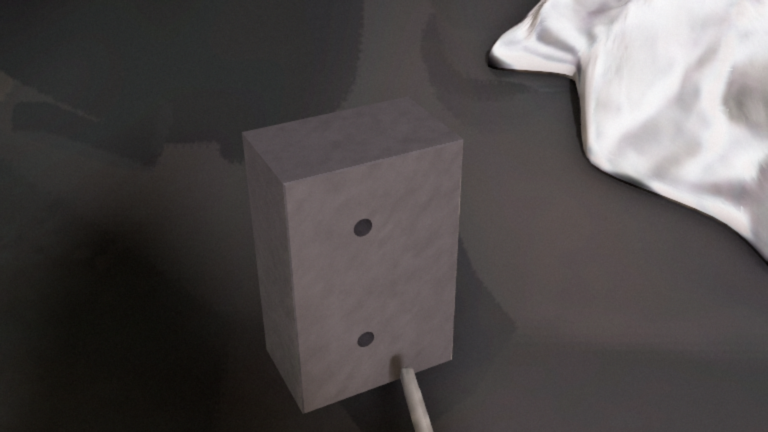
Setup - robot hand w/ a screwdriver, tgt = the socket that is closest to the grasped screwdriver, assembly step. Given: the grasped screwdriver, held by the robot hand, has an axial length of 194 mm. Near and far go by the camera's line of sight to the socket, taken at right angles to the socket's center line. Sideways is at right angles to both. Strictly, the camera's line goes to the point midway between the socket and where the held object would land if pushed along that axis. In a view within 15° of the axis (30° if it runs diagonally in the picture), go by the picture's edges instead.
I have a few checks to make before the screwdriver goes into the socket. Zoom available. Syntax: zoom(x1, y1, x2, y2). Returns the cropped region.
zoom(350, 290, 490, 430)
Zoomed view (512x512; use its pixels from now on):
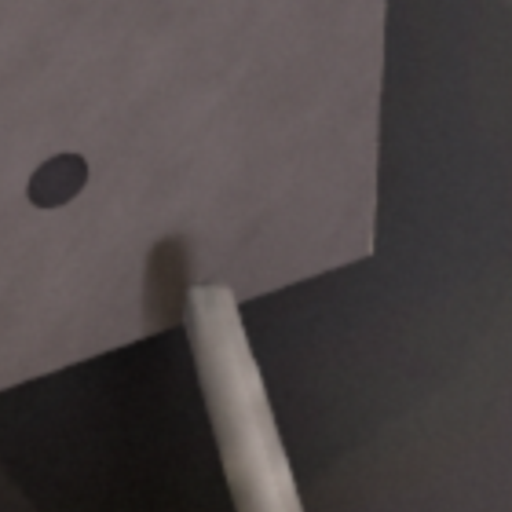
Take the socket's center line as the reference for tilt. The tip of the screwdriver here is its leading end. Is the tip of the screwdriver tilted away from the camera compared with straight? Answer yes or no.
yes
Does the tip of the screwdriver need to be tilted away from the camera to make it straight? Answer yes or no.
no
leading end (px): (203, 292)
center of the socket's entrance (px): (58, 180)
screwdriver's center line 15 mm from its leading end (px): (244, 426)
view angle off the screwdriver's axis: 43.6 deg
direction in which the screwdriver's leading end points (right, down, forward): [-0.18, -0.51, 0.84]
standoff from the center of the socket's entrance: 18.2 mm
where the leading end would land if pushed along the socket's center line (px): (100, 157)
